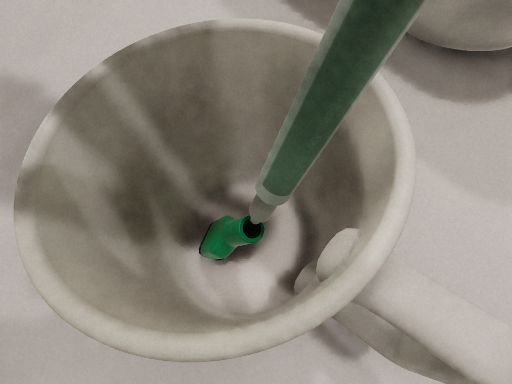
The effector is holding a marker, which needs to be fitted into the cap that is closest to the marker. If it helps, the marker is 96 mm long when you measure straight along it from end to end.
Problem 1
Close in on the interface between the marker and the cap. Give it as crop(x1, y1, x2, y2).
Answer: crop(210, 140, 330, 260)
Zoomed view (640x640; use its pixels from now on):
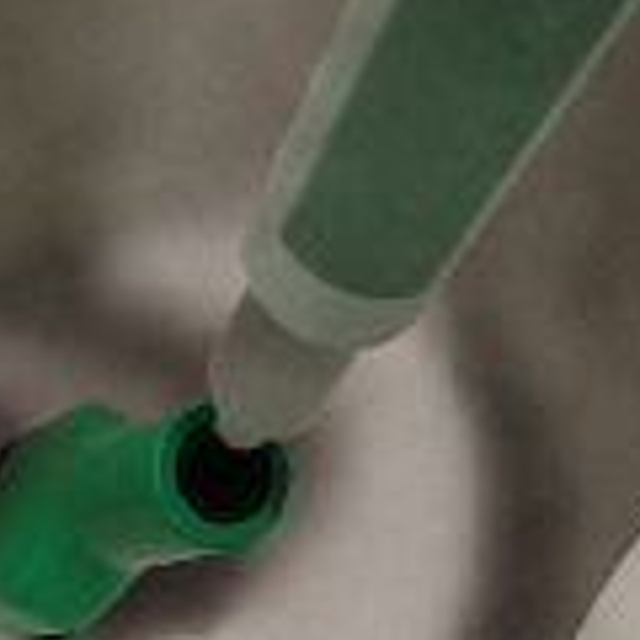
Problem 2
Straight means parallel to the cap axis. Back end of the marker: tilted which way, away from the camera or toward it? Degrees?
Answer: Toward the camera, 3°
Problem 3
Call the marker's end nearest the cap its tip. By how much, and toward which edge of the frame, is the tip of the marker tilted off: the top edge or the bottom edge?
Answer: 19° toward the bottom edge
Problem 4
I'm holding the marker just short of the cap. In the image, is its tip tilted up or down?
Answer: Down
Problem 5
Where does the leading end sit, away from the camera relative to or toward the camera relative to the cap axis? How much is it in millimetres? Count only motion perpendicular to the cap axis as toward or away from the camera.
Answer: toward, 3 mm
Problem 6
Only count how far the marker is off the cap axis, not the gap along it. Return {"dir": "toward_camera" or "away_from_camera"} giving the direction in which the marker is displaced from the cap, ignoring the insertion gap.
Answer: {"dir": "toward_camera"}
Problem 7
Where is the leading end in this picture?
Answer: [229, 446]
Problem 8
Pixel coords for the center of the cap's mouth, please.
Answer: [224, 471]
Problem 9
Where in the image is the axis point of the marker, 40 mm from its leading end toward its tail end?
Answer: [475, 23]
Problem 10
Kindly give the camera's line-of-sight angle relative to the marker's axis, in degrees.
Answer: 29°
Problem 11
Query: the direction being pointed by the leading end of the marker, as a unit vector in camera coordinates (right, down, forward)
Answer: [-0.26, 0.52, 0.82]
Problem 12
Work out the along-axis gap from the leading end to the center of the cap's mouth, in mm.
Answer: 7 mm
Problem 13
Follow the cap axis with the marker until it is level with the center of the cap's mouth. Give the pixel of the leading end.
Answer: [184, 461]
